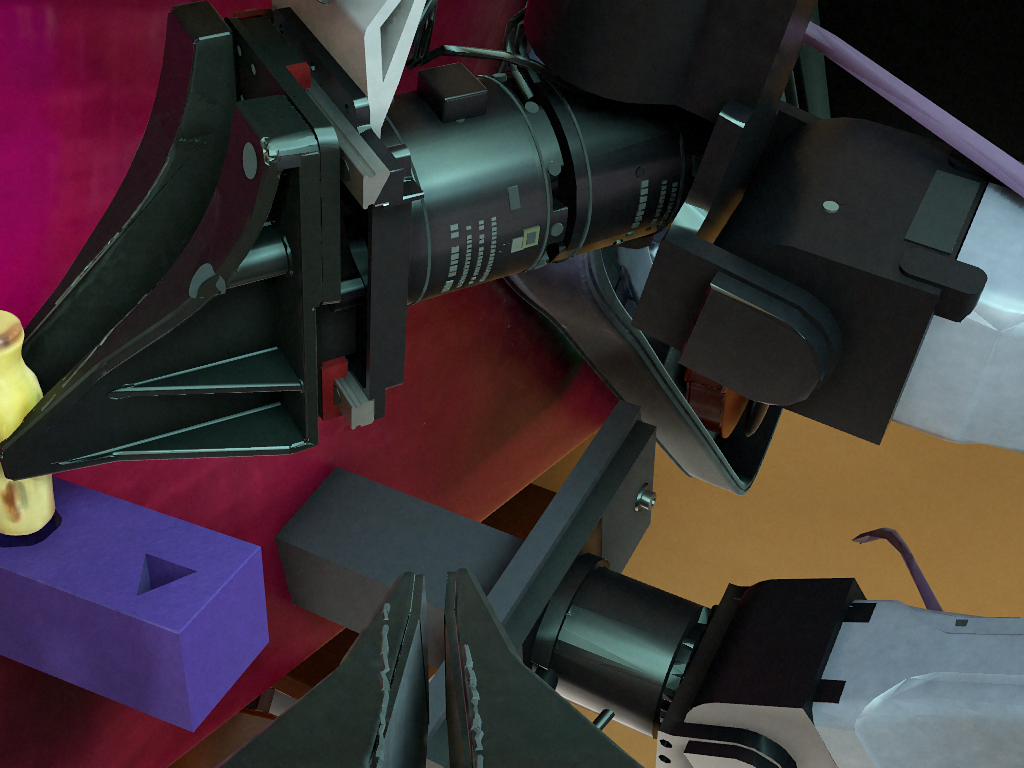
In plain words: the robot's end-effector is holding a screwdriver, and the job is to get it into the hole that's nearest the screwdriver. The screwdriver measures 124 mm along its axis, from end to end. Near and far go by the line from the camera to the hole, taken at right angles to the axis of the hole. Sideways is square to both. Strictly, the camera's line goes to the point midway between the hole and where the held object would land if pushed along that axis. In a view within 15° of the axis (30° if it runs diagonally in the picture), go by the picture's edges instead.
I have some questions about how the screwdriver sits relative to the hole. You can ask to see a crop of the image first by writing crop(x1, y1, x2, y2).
crop(0, 330, 260, 590)
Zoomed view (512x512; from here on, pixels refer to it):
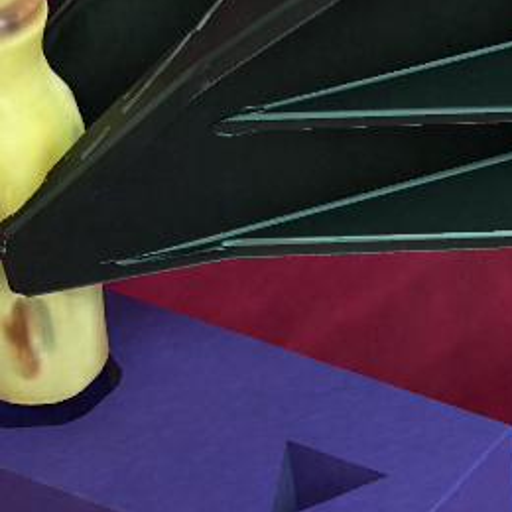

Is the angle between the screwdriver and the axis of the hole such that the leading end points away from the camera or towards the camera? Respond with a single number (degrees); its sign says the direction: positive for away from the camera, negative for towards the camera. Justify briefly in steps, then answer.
If it were straight, the screwdriver would be seen about 53° from end-on
It's seen about 45° from end-on
Its rear end leans 53 - 45 = 8° towards the camera, so its leading end points away from the camera
So: 8

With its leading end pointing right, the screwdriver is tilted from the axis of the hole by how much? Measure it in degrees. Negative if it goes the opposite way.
-2

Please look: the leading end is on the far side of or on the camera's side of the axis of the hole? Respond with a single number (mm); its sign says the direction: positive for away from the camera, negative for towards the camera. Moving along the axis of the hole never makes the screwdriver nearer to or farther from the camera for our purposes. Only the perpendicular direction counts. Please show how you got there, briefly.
Leading end at (43, 365), hole at (45, 382)
Gap along the axis ≈ 6.7 mm
Pushed straight in, it lands at (52, 401)
Its miss has a component of 20.1 px towards the camera
Scale that way ≈ 4.23 px/mm
Offset = 20.1 / 4.23 = 4.8 mm
So: -4.8

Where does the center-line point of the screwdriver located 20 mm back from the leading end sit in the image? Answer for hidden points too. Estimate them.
(25, 264)

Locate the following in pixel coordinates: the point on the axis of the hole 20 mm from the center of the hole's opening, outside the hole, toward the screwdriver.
(20, 272)

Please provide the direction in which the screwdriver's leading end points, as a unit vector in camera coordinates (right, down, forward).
[-0.14, 0.77, 0.63]
